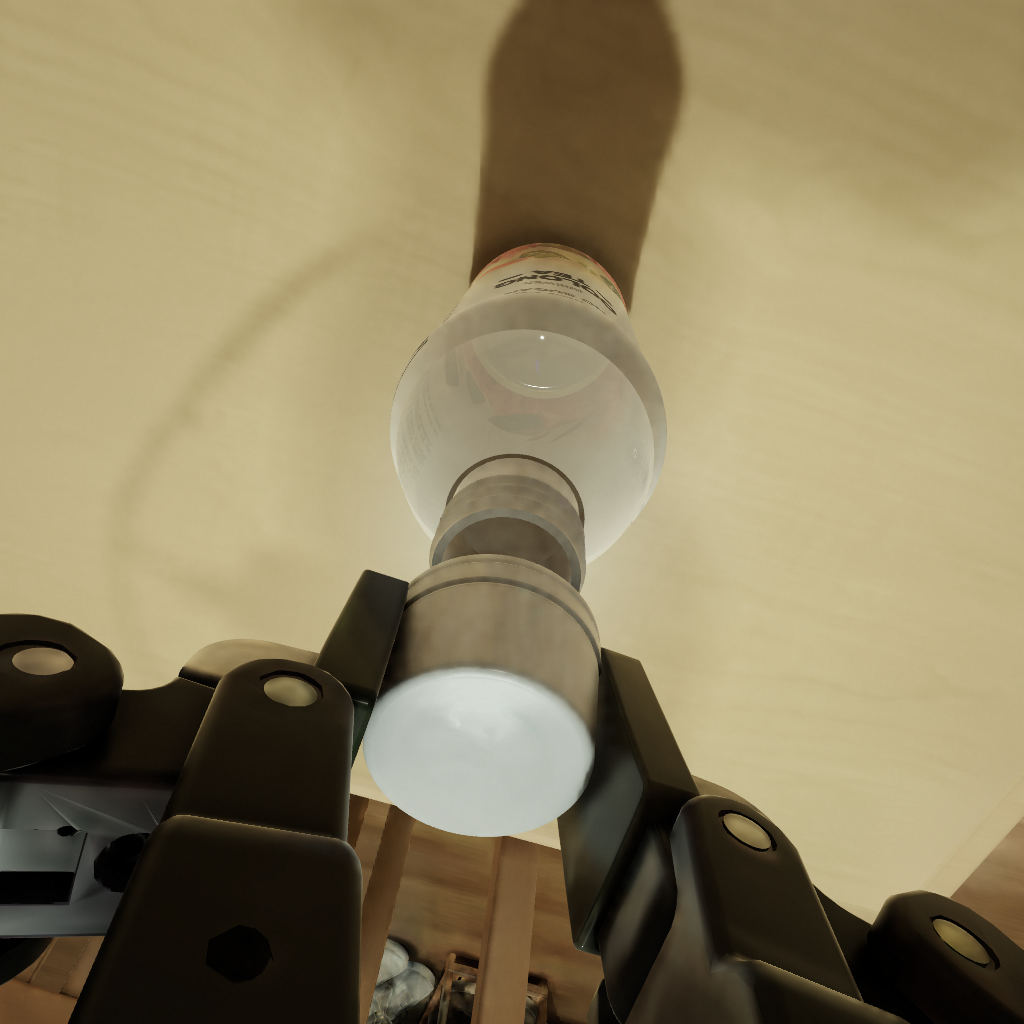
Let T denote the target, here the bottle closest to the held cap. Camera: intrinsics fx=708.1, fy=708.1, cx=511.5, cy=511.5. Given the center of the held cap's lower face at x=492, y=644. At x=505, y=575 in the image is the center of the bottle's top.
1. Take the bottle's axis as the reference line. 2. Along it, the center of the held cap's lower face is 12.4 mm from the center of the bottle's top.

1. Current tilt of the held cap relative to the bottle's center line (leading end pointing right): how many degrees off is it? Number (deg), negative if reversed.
-1

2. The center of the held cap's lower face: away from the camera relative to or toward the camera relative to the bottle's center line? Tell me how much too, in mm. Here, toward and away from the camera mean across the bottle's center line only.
Away, 5.0 mm
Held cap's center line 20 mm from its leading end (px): x=479, y=740
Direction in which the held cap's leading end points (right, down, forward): [0.06, -0.45, 0.89]
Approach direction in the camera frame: [0.07, -0.44, 0.89]
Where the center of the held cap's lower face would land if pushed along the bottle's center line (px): x=500, y=600
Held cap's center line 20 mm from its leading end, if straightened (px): x=477, y=739
